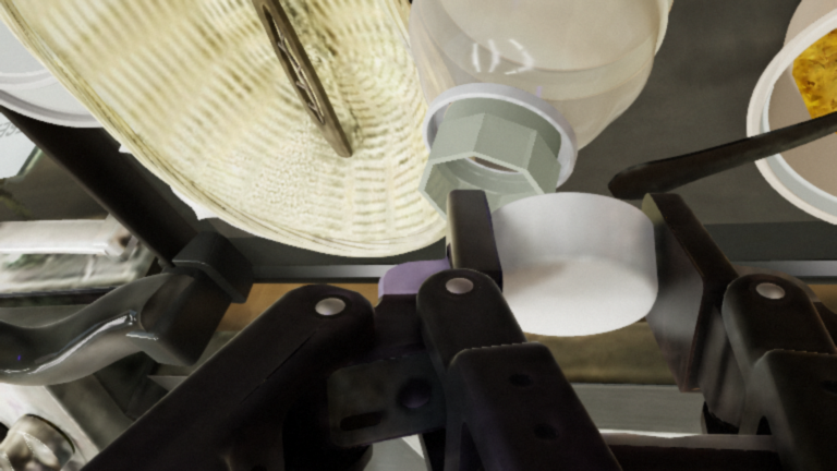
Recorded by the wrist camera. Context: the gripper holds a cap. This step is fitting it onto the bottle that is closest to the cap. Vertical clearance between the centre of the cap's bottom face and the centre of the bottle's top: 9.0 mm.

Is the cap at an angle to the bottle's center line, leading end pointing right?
No

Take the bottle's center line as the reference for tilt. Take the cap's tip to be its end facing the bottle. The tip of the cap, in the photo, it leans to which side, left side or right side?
left

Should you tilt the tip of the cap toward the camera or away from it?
away

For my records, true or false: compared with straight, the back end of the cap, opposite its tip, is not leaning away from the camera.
False

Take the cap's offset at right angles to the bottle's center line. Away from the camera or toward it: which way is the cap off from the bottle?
toward

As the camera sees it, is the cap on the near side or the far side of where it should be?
the near side

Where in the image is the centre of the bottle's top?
[483, 197]

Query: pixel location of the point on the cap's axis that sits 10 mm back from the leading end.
[565, 284]

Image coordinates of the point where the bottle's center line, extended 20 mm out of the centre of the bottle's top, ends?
[461, 278]

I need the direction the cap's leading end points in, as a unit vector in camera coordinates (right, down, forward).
[0.06, -0.87, 0.48]

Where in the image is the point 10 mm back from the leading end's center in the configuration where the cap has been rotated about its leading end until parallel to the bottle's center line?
[555, 281]

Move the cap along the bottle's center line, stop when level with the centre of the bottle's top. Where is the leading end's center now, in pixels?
[572, 201]
